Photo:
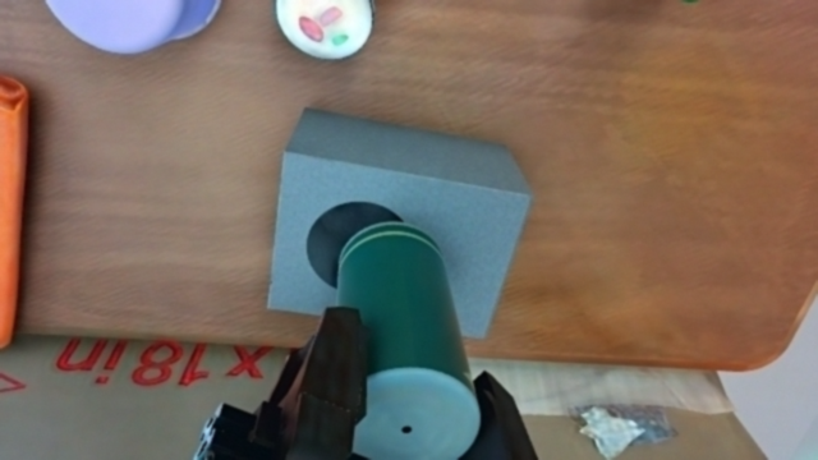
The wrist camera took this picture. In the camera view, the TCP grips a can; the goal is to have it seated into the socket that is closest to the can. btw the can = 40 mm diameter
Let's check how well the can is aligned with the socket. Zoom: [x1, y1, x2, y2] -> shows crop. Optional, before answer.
[210, 140, 530, 460]
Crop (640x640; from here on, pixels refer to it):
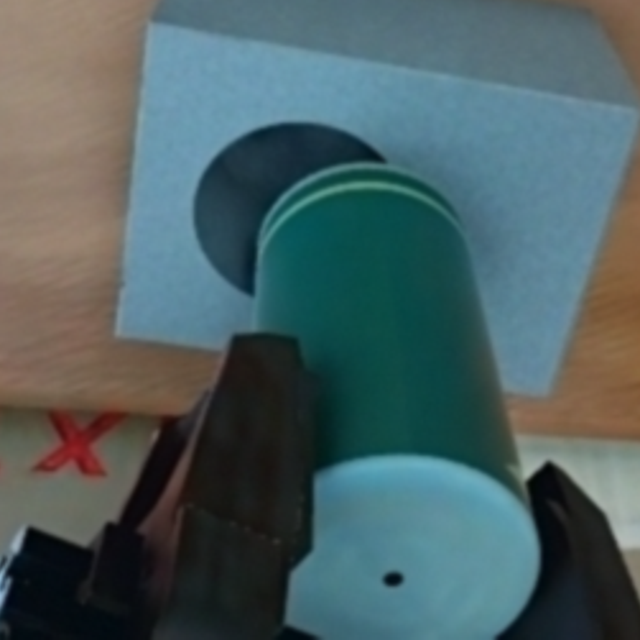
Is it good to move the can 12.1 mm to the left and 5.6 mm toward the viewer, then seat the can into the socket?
Not yet. Swing the can's rear end 2° to the left, pivoting on its leading end. Then make that move, and slide it straight in.
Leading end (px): (363, 252)
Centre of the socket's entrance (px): (300, 219)
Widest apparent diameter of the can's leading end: 209 px
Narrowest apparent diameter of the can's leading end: 175 px
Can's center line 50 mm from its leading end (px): (378, 434)
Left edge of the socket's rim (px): (193, 215)
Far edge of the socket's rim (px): (298, 307)
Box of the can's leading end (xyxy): [257, 160, 466, 336]
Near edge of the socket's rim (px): (302, 122)
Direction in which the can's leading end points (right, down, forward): [-0.07, -0.49, 0.87]
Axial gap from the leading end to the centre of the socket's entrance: 2.2 mm
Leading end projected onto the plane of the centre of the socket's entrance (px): (363, 246)
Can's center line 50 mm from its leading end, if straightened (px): (364, 428)
